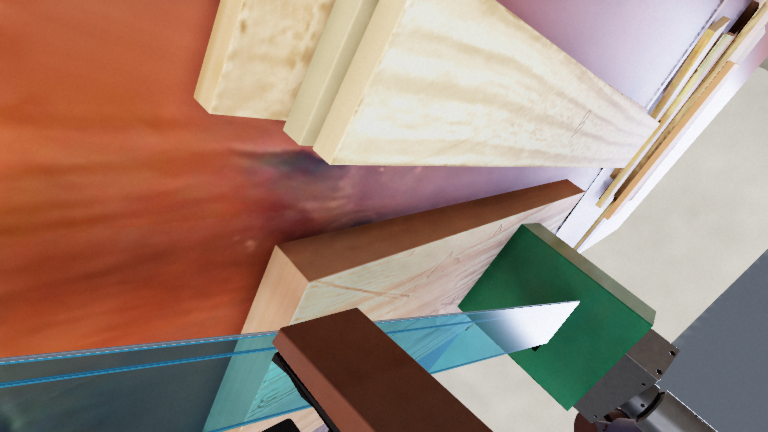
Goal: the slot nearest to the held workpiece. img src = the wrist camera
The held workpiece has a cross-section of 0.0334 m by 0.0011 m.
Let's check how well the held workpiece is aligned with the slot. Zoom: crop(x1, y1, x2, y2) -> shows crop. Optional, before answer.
crop(450, 250, 620, 420)
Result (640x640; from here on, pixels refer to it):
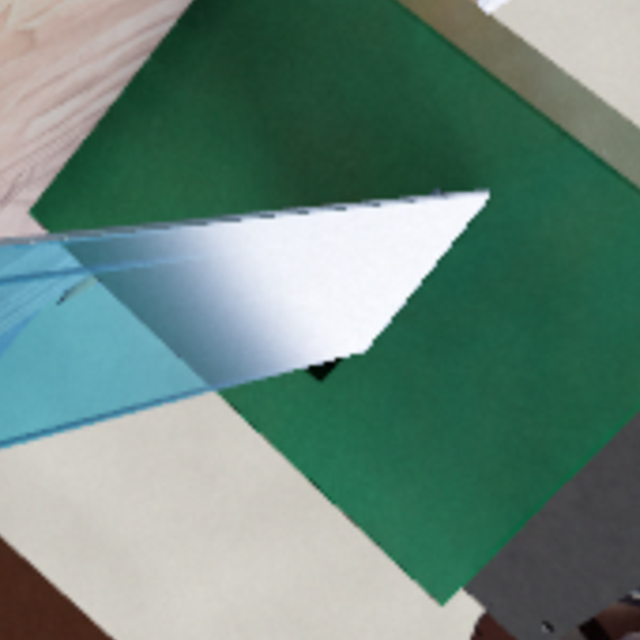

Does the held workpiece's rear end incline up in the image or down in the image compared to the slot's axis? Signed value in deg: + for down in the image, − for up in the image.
-6.3

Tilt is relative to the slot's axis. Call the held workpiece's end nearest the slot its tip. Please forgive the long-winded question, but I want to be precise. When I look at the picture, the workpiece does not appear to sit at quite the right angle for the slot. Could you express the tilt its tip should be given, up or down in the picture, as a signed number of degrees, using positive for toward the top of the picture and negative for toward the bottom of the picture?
+6.3°

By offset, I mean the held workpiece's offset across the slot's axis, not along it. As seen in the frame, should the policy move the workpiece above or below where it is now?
Below
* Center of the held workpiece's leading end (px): (425, 271)
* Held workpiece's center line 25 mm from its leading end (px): (366, 282)
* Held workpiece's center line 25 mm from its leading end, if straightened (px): (388, 304)
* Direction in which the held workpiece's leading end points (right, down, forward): [0.65, 0.11, 0.75]

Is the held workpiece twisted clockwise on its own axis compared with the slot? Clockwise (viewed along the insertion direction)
No

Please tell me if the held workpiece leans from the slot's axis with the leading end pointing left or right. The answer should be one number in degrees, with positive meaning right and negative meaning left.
7.5

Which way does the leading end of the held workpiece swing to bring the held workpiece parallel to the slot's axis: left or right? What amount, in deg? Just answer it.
7.5° left
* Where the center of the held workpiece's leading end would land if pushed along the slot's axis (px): (428, 268)

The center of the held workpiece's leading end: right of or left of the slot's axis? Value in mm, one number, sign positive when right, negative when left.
8

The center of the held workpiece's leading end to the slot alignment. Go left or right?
Left
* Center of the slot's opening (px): (377, 286)
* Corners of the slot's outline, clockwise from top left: (437, 185), (472, 214), (320, 383), (287, 354)
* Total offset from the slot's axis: 9 mm
